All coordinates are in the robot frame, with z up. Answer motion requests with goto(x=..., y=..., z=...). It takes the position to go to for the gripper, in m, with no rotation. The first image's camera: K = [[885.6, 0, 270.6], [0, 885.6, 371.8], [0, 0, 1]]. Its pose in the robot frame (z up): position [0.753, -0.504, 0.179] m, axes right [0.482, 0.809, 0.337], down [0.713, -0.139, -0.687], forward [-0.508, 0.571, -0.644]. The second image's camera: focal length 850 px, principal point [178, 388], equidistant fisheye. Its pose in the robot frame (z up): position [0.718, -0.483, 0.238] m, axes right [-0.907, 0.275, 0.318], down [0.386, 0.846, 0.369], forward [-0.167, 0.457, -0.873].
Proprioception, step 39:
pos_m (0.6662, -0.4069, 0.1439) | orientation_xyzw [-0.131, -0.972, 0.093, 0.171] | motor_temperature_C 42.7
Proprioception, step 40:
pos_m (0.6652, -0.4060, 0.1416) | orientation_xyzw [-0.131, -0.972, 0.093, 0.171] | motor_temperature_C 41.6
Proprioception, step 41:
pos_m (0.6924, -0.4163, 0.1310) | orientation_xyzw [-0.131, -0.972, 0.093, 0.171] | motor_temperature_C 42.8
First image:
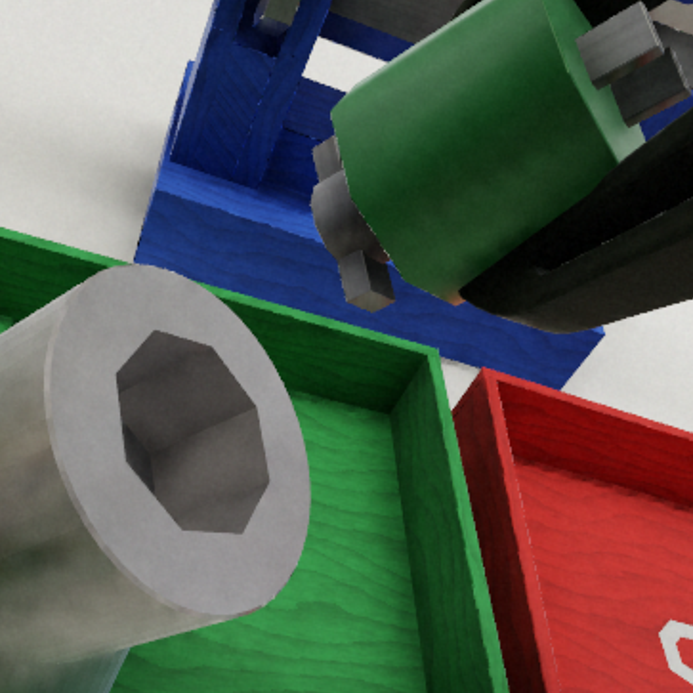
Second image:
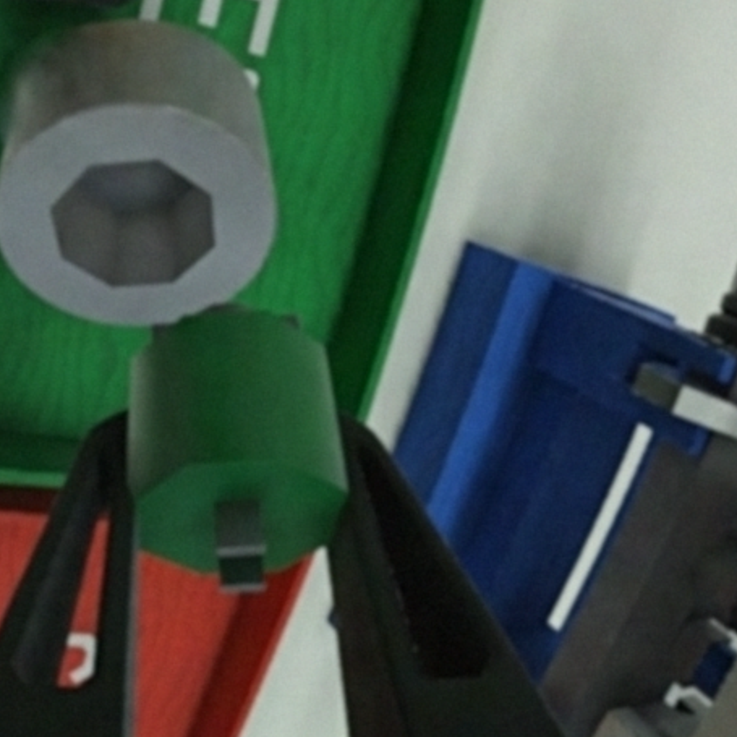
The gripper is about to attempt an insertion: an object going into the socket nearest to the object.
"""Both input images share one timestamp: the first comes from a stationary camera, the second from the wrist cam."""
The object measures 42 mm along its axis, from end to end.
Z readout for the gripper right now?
0.1310 m
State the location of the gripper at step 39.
(0.6662, -0.4069, 0.1439)
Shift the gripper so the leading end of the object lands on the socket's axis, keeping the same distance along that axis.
goto(x=0.7073, y=-0.4153, z=0.1237)
